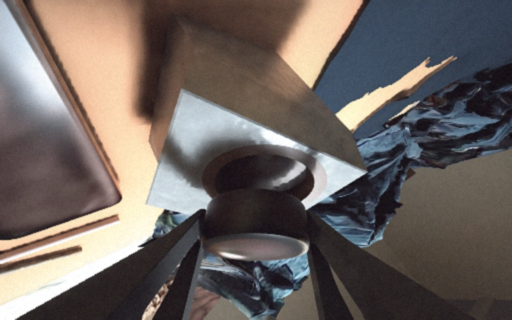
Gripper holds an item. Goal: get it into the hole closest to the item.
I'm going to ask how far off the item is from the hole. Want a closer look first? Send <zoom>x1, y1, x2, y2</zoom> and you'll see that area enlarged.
<zoom>180, 120, 380, 320</zoom>
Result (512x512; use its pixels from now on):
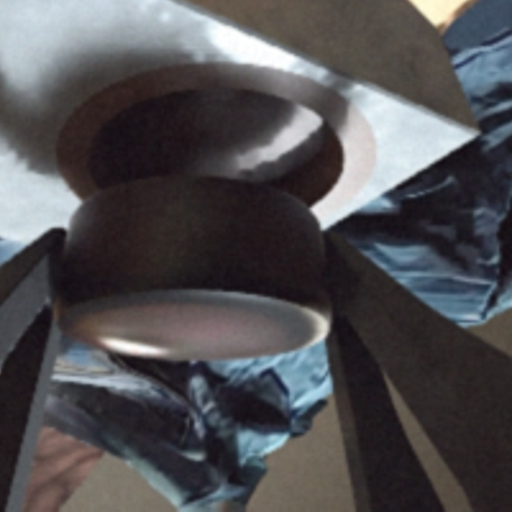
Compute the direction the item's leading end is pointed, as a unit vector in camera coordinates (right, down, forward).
[0.02, -0.80, 0.60]
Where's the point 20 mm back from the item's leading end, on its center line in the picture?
(192, 332)
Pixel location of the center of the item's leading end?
(194, 234)
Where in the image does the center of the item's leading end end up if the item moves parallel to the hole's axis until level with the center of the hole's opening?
(195, 193)
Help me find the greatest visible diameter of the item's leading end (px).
252 px
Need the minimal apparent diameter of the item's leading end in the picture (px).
102 px
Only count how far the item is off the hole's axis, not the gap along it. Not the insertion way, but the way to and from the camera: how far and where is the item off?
9.0 mm too far from the camera
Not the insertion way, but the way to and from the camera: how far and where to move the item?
9.0 mm closer to the camera
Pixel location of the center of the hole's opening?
(215, 172)
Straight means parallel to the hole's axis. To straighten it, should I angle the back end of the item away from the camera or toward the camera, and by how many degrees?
Toward the camera, 3 degrees
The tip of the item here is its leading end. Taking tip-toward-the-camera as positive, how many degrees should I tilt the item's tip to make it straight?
-3 degrees
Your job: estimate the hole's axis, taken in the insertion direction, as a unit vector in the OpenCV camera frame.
[0.01, -0.76, 0.65]
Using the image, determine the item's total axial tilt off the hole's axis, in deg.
4°
